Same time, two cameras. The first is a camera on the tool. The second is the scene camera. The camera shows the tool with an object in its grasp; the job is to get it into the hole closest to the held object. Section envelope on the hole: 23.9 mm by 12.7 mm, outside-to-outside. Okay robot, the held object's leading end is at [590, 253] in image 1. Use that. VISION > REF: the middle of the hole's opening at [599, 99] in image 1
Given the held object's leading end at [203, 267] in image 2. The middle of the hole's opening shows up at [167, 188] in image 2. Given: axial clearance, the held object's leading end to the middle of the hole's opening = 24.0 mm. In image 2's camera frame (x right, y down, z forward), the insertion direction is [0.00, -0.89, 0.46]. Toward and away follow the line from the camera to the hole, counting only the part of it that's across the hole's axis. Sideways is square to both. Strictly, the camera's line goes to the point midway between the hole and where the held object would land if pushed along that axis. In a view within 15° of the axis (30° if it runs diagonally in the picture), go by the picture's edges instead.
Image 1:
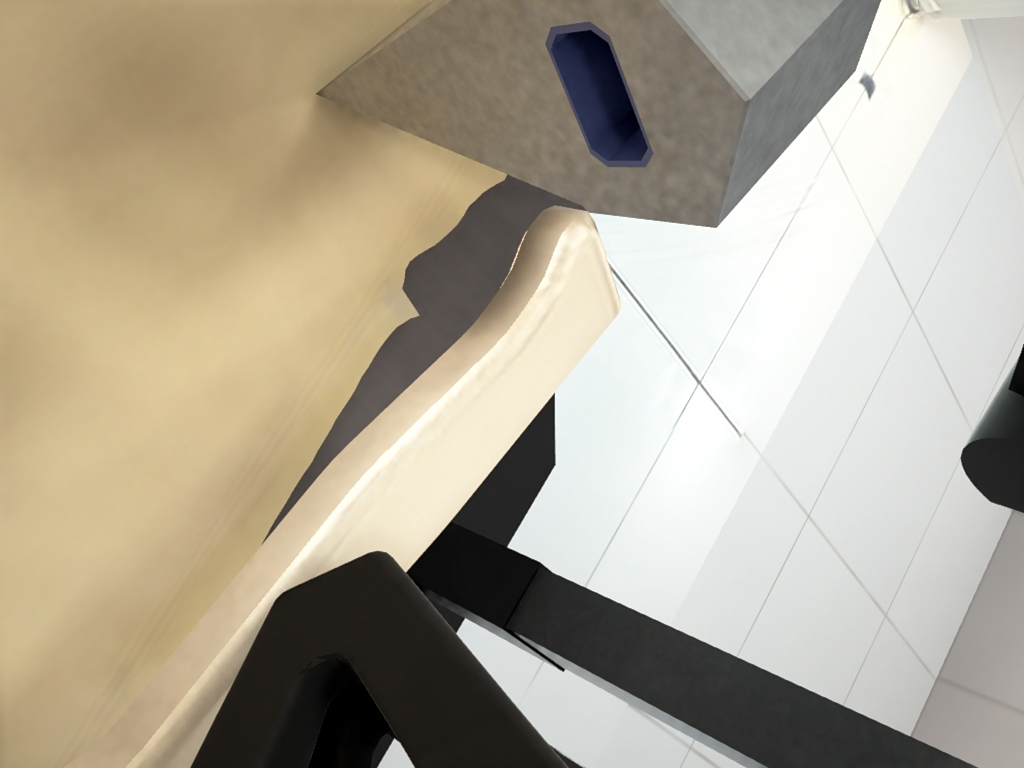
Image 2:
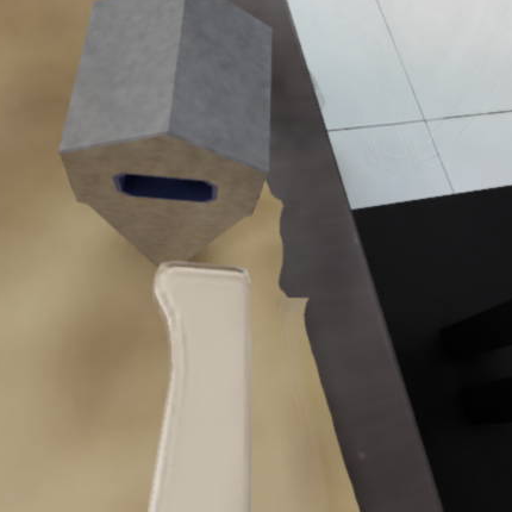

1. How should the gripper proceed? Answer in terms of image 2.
Roll the object 9 deg counterclockwise, as seen from its rear end. Move the object 10.3 mm left and 12.5 mm away from the camera. Then push it straight in.
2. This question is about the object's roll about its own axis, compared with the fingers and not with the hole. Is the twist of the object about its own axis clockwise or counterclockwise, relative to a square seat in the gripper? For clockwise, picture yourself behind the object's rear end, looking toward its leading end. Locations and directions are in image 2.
Clockwise
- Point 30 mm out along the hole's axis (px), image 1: [479, 214]
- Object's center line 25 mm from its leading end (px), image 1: [487, 371]
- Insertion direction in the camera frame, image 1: [0.62, -0.67, 0.40]
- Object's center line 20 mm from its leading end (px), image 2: [198, 362]
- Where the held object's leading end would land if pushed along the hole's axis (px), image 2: [211, 171]
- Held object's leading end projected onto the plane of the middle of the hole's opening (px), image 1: [681, 158]
